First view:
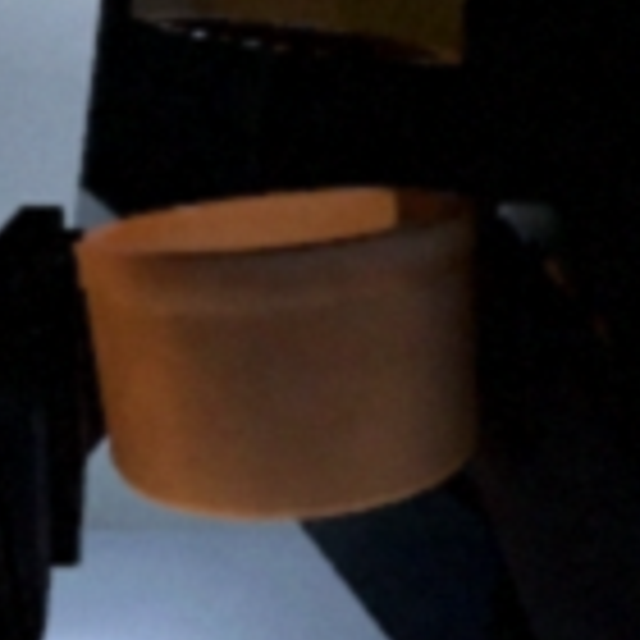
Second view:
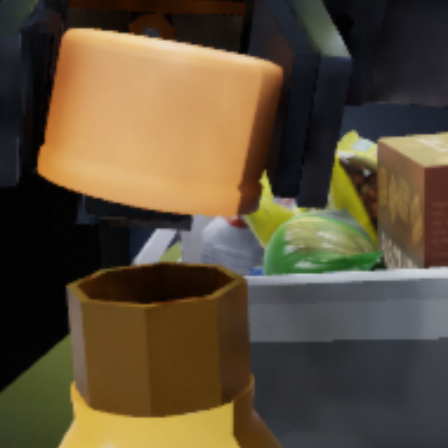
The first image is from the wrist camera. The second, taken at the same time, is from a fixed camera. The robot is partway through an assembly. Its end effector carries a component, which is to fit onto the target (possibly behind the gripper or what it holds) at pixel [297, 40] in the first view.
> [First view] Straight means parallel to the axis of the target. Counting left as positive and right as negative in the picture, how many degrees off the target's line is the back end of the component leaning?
-14.4°
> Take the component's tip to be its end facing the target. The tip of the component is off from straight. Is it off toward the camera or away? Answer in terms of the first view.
toward
